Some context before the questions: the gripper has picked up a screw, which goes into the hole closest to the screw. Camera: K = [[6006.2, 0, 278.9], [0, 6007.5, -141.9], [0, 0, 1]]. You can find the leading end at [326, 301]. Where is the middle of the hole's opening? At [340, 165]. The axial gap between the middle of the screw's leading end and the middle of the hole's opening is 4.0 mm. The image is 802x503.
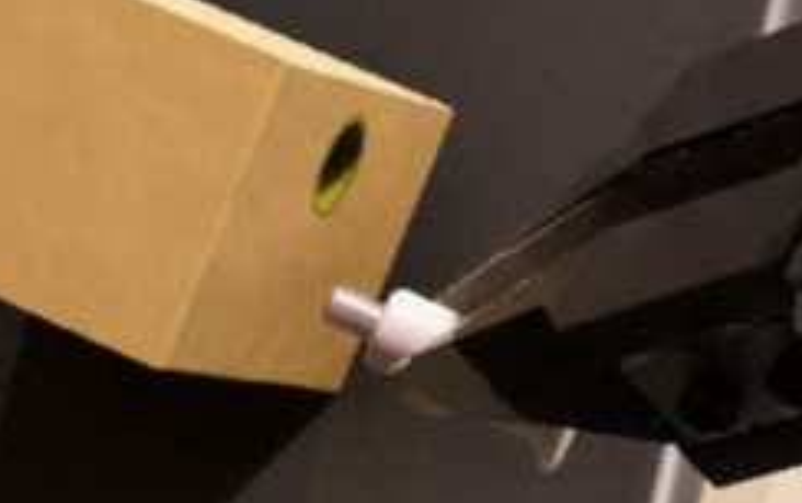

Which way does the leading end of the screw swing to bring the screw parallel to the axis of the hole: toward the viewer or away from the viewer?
Away

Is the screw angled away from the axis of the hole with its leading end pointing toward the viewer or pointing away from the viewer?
Toward

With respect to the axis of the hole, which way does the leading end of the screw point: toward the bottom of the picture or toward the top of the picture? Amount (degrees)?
Up, 1 degree

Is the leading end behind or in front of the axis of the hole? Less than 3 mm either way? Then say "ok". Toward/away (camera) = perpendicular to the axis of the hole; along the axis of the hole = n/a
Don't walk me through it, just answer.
ok

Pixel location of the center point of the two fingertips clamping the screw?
[411, 365]

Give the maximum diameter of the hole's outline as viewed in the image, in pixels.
94 px

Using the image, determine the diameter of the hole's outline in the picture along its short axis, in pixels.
30 px

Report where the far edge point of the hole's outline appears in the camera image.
[353, 171]

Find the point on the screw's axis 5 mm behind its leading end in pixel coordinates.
[379, 325]

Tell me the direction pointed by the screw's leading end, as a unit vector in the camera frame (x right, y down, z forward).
[-0.91, -0.40, 0.14]

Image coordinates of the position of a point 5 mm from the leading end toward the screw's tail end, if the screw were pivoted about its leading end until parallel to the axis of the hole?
[377, 323]

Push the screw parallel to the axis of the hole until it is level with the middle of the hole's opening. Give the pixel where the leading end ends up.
[286, 283]

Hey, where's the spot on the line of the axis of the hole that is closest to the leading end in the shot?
[380, 182]
